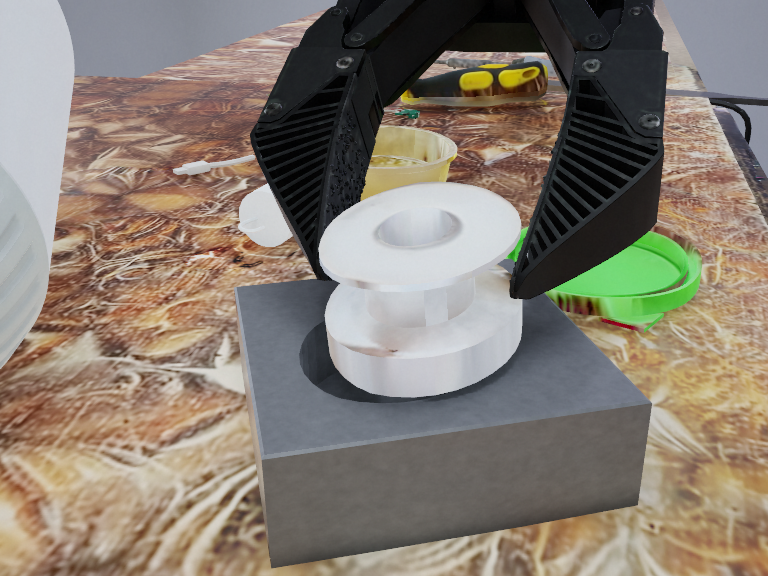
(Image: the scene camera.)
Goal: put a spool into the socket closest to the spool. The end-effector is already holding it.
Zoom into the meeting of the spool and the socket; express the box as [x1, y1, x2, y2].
[300, 110, 740, 550]
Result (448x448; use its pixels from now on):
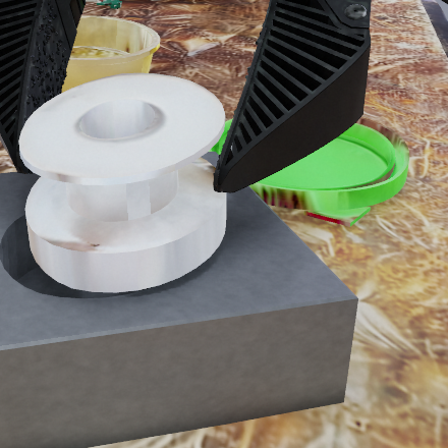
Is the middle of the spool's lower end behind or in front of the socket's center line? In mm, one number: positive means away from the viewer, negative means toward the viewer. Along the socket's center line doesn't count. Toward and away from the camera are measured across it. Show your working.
Lower end at (122, 225), socket at (93, 242)
Gap along the axis ≈ 5.4 mm
Pushed straight in, it lands at (122, 243)
Its miss has a component of 0.6 px toward the viewer
Scale that way ≈ 1.84 px/mm
Offset = 0.6 / 1.84 = 0.3 mm
Answer: -0.3
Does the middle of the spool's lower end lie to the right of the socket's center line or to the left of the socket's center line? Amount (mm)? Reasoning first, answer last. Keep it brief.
Lower end at (122, 225), socket at (93, 242)
Gap along the axis ≈ 5.4 mm
Pushed straight in, it lands at (122, 243)
Its miss has a component of 28.6 px to the right
Scale that way ≈ 3.82 px/mm
Offset = 28.6 / 3.82 = 7.5 mm
Answer: right, 7.5 mm
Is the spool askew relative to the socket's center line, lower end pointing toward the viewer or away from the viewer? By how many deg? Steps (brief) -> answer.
If it were straight, the spool would be seen about 63° from end-on
It's seen about 54° from end-on
Its back end leans 63 - 54 = 9° toward the viewer, so its lower end points away from the viewer
Answer: away, 9 degrees
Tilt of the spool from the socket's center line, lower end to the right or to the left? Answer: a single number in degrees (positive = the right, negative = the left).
4
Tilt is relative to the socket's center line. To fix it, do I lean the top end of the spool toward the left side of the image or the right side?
Right side
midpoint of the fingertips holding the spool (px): (111, 211)
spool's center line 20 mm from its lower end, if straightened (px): (122, 153)
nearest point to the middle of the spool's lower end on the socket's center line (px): (93, 224)
